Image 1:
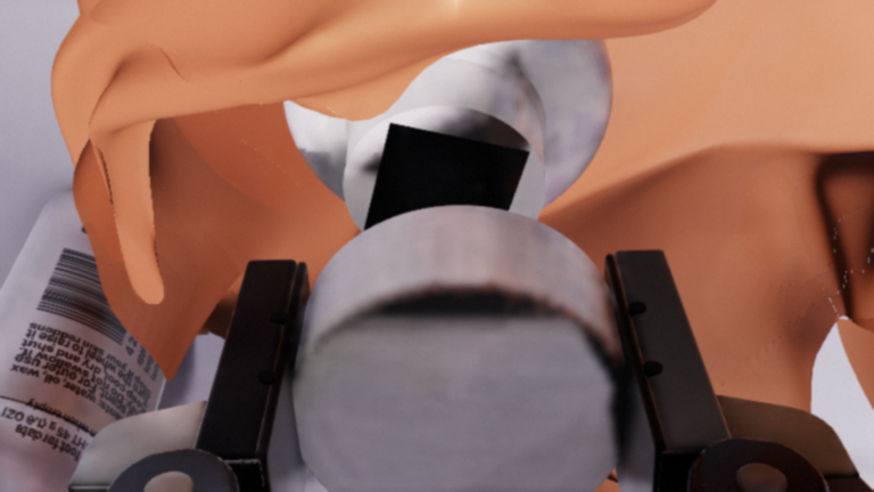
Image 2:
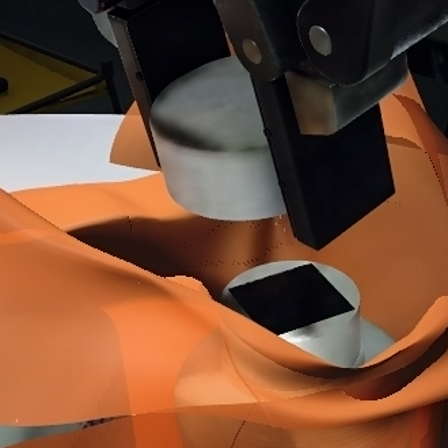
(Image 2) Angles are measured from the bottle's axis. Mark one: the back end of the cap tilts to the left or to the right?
left
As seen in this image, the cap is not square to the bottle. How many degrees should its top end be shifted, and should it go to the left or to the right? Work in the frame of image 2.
6 degrees, to the right
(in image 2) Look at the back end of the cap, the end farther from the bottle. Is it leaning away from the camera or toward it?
Toward it
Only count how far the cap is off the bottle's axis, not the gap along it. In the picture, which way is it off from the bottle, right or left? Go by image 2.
left
